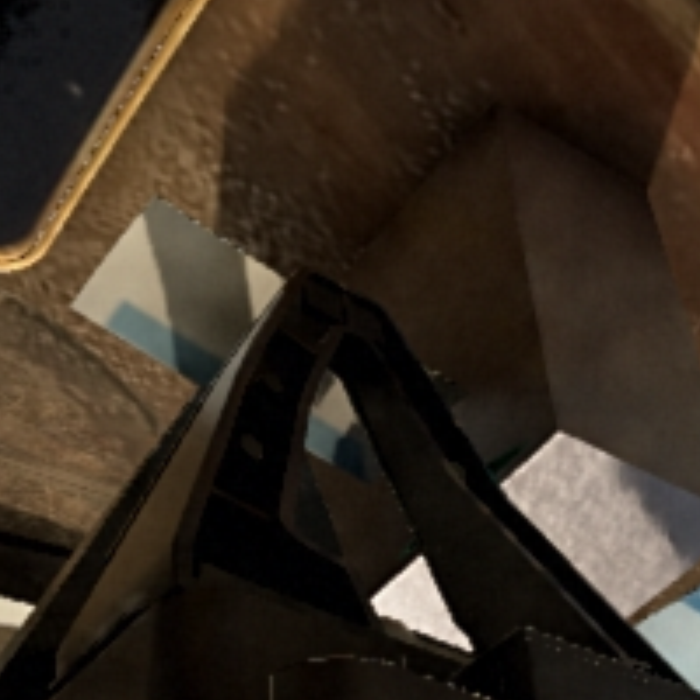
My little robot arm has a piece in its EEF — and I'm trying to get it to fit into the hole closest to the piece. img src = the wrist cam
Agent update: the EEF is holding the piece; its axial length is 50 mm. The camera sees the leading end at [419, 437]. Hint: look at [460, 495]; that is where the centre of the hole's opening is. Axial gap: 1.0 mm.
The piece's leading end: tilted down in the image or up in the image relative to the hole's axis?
down

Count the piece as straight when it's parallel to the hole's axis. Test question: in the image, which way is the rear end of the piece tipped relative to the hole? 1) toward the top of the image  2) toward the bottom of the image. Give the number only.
1

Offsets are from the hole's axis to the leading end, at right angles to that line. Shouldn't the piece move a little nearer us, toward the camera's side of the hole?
Yes

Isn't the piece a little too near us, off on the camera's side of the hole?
No

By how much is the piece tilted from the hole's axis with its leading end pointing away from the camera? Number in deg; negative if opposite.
-5

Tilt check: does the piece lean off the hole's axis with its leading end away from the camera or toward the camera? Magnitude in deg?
toward, 5 deg

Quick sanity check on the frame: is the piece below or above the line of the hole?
Above

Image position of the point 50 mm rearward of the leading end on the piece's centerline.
[112, 249]

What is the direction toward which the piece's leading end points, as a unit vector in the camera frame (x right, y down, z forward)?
[0.80, 0.55, 0.24]

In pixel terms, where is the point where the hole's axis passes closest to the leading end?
[454, 492]

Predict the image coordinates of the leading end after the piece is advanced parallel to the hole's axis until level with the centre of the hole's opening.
[425, 440]

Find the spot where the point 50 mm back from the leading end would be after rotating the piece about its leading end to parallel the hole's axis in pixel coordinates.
[99, 284]
